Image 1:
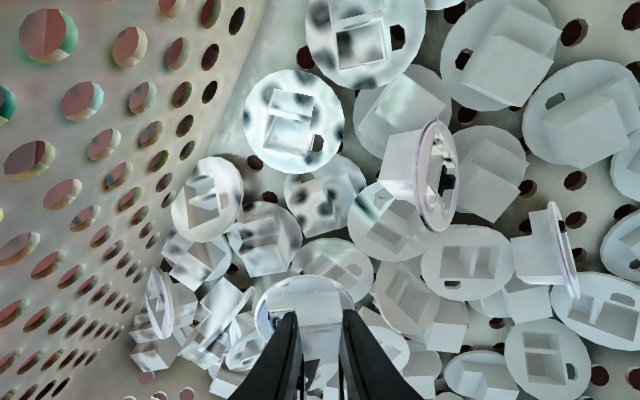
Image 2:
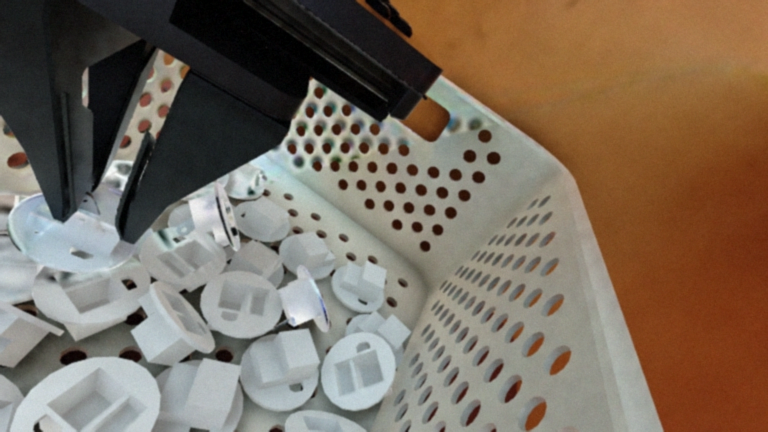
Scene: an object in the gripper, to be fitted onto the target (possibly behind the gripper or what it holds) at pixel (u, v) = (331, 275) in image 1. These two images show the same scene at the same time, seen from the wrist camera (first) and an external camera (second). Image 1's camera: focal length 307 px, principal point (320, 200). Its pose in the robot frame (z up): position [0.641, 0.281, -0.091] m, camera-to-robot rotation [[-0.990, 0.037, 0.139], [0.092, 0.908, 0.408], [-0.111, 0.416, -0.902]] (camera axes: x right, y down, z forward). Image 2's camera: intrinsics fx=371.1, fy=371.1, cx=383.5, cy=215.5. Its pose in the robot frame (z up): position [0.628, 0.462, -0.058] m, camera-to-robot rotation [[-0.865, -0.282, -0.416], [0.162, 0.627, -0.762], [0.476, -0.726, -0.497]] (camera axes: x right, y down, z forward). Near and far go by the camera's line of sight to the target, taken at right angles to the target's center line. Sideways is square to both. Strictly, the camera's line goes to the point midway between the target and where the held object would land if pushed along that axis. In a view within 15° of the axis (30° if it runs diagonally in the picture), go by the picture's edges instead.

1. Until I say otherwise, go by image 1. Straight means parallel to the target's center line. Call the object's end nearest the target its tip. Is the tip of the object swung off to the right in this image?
No.
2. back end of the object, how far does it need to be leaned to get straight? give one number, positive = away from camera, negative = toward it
+3°
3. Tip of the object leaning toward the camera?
No
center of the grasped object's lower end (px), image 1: (305, 312)
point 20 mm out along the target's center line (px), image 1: (327, 312)
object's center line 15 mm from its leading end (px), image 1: (308, 349)
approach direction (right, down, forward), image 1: [0.11, -0.42, 0.90]
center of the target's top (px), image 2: (96, 283)
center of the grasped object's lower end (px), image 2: (77, 233)
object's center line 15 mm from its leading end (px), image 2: (93, 202)
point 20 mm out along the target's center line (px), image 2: (102, 244)
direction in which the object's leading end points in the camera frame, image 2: [-0.65, 0.65, 0.39]
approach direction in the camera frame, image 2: [-0.48, 0.73, 0.50]
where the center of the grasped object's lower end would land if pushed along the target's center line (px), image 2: (73, 276)
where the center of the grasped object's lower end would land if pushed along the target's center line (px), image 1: (313, 272)
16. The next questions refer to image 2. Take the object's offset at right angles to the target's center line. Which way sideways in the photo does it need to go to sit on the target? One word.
right
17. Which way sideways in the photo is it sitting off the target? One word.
left
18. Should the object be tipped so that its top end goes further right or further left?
left
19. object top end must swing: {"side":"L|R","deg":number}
{"side":"L","deg":12}
